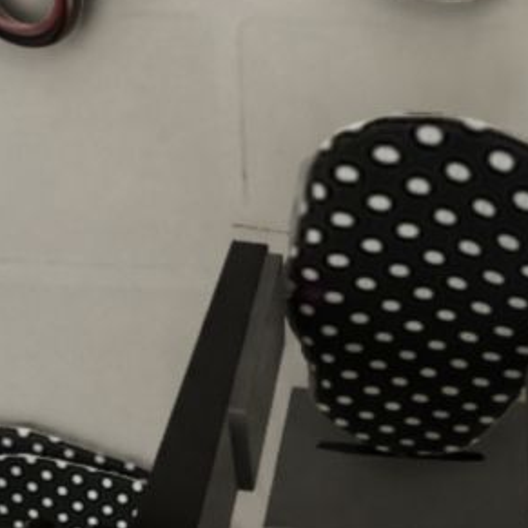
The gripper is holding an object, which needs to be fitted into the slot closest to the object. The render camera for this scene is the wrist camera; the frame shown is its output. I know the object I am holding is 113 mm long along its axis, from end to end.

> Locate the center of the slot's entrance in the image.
(400, 452)
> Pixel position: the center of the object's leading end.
(399, 452)
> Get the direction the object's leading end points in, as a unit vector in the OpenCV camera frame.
[-0.11, 0.55, 0.83]
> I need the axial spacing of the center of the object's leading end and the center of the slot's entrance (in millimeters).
10 mm
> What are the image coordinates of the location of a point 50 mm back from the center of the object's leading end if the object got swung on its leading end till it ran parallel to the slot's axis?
(401, 328)
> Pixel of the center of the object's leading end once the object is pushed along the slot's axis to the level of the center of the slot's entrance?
(399, 471)
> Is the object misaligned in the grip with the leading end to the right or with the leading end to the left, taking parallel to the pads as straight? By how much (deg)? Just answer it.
Right, 1°
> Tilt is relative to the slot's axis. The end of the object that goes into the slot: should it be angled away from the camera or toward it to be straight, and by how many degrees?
Toward the camera, 7°
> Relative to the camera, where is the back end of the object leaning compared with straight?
Toward the camera
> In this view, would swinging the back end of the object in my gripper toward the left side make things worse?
No
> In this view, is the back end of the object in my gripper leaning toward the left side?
No
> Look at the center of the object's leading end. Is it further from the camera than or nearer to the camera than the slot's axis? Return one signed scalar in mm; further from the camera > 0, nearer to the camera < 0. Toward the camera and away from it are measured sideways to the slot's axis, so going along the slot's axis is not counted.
-6
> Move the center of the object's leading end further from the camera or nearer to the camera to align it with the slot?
Further
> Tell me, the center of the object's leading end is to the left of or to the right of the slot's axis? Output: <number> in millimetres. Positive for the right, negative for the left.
0
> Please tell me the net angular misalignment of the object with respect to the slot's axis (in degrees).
8°
